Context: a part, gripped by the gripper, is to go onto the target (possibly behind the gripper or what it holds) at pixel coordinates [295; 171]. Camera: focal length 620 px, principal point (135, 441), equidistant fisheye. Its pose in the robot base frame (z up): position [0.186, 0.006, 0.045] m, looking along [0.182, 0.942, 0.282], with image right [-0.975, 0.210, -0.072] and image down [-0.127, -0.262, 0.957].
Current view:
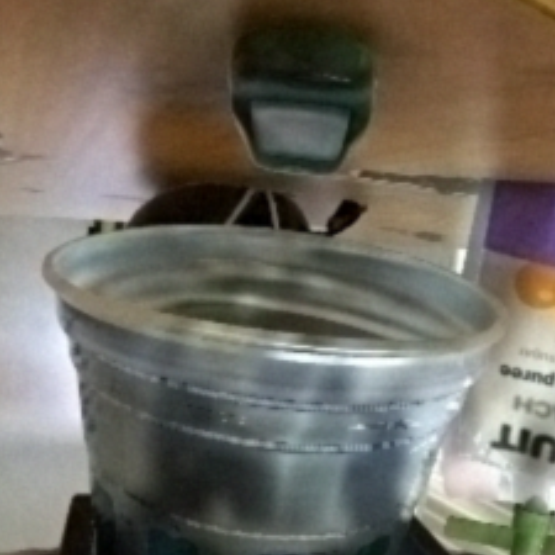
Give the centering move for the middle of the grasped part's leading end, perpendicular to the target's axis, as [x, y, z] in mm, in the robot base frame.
[-1.9, 0.2, 0.0]
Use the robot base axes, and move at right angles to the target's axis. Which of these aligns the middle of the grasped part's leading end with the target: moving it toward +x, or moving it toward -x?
-x
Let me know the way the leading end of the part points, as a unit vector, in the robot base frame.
[0.00, -0.22, -0.97]
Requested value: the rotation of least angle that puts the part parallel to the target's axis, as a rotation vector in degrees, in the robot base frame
[13, 0, 0]
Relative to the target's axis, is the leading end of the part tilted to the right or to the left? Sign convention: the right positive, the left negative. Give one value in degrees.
0
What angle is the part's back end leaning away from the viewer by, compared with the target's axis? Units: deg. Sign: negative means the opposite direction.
13
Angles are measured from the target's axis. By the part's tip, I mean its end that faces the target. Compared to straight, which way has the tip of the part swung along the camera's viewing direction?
Toward the camera
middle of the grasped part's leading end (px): (278, 261)
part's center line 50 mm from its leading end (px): (253, 469)
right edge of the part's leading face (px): (499, 297)
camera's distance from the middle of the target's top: 13.2 cm
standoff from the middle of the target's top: 19.3 mm
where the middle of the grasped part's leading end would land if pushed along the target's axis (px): (286, 170)
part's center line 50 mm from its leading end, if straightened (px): (251, 490)
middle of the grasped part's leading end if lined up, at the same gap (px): (288, 262)
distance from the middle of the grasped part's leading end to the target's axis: 1.9 mm
